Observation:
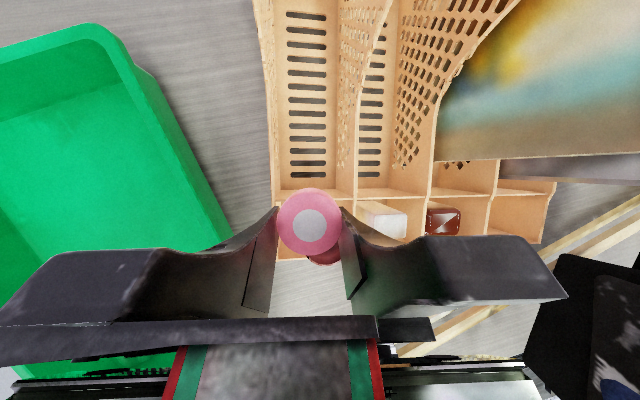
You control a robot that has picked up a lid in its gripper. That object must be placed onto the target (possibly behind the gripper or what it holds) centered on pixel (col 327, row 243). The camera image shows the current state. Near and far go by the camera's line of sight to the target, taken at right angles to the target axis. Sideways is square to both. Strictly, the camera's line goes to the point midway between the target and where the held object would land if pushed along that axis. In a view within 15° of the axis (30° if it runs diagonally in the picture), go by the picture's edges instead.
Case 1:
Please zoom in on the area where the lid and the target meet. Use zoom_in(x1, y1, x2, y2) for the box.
zoom_in(200, 80, 390, 270)
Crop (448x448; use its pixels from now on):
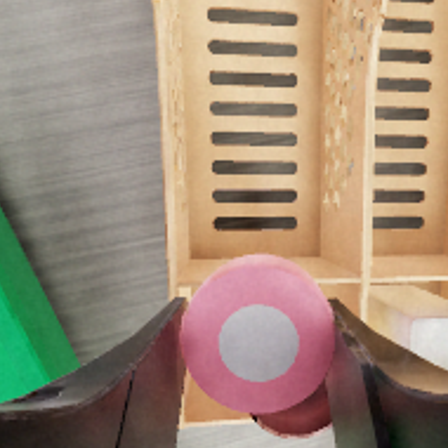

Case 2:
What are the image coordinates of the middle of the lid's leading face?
(260, 321)

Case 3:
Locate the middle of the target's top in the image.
(299, 385)

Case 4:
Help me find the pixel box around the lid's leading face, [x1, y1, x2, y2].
[193, 254, 327, 384]

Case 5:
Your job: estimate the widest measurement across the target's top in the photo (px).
116 px

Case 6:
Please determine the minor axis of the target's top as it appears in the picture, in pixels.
107 px

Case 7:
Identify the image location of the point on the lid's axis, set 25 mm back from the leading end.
(258, 343)

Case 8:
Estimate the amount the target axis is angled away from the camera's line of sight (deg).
25°

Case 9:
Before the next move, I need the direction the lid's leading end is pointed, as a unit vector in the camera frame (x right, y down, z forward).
[-0.03, -0.16, 0.99]

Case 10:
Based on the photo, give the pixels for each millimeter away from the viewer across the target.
2.6

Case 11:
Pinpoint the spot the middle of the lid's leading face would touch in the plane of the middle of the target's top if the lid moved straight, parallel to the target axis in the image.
(258, 316)

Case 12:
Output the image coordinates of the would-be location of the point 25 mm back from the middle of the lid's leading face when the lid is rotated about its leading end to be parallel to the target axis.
(268, 343)

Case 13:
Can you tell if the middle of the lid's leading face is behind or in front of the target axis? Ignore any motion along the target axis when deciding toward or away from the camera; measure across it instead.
In front

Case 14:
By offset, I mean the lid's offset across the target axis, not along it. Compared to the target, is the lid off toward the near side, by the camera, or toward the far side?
Toward the near side, 29.6 mm.

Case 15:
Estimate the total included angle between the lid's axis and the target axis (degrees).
6°
